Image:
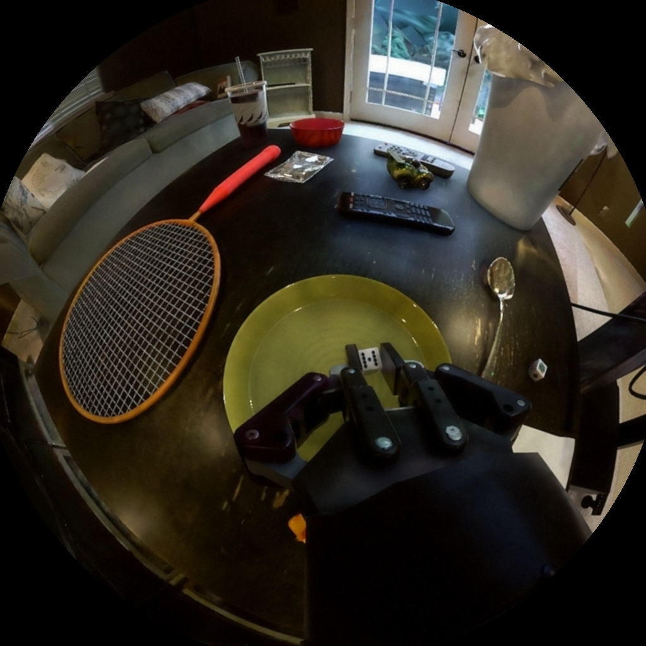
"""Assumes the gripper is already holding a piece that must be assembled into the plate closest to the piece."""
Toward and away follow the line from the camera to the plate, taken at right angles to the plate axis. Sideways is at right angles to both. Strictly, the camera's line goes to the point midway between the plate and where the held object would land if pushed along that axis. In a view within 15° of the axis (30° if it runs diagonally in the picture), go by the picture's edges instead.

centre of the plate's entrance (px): (342, 375)
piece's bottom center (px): (366, 366)
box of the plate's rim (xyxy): [229, 279, 449, 494]
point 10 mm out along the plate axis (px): (343, 372)
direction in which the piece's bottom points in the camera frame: [0.02, 0.46, 0.89]
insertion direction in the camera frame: [0.01, 0.45, 0.89]
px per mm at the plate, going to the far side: 1.3
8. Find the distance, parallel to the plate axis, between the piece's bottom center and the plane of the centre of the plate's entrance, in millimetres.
Hard to tell when looking along the axis: roughly 0 to 7 mm. A side view would settle it.
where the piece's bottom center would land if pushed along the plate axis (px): (365, 367)
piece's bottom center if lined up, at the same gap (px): (342, 374)
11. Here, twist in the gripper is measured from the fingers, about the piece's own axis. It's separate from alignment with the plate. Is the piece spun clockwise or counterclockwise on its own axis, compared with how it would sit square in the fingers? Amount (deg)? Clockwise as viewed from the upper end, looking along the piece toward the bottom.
counterclockwise, 8.2°
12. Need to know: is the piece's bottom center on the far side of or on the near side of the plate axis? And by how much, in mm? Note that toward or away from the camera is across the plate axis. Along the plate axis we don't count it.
far side, 14 mm
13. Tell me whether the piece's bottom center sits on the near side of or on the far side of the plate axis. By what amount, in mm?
far side, 14 mm
